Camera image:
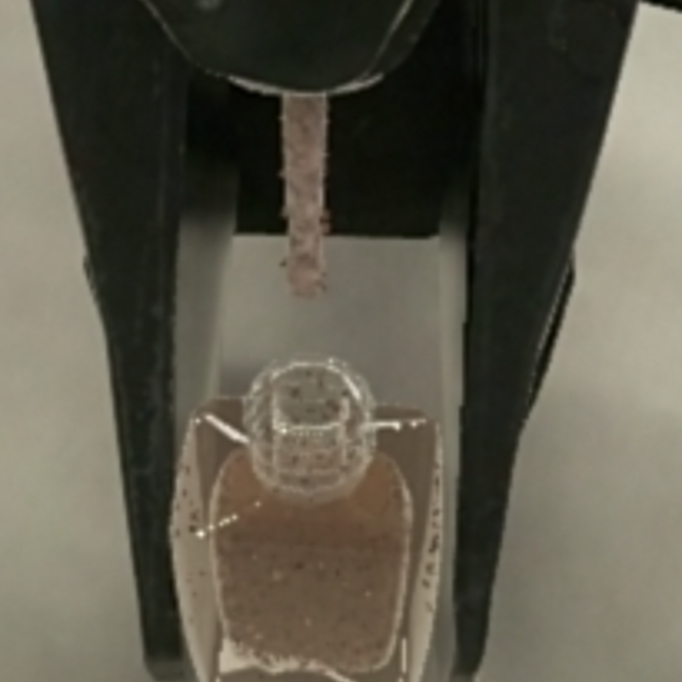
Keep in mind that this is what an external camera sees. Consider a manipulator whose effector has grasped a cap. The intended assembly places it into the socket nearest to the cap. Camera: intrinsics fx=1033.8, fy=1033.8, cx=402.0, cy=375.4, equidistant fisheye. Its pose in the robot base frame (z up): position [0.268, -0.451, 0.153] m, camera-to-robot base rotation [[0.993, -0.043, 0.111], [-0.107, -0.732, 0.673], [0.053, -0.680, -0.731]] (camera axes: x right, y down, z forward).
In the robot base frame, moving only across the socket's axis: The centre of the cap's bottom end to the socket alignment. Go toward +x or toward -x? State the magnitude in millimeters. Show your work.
Move to the right ≈ 0.0 mm, along [1.00, -0.03, 0.00]
Move further from the camera ≈ -11.9 mm, along [0.03, 1.00, 0.00]
x: 0.0 × 1.0 + -11.9 × 0.03 = -0.4 mm
=> 0.4 mm -x

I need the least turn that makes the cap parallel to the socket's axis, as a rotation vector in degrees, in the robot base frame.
[4, -1, 0]

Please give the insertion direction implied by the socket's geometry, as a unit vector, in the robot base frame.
[0.00, 0.00, -1.00]

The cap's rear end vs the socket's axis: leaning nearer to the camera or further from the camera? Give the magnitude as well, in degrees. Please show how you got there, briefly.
If it were straight, the cap would be seen about 47° from end-on
It's seen about 51° from end-on
Its rear end leans 51 - 47 = 4° further from the camera, so its bottom points nearer to the camera
=> 4° further

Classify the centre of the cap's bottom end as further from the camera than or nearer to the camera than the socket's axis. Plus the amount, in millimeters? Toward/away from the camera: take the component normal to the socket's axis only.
11.9 mm further

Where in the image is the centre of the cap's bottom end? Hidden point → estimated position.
(308, 293)

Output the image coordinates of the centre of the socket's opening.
(310, 393)

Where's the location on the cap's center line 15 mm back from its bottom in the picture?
(308, 159)

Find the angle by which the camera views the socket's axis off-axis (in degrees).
42

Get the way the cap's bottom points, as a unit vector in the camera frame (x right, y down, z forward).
[-0.06, 0.72, 0.69]

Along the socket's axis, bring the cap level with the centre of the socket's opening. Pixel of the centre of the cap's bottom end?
(308, 301)

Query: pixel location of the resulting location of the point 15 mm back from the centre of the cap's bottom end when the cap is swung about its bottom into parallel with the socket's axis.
(306, 165)

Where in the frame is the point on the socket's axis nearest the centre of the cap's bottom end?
(309, 385)
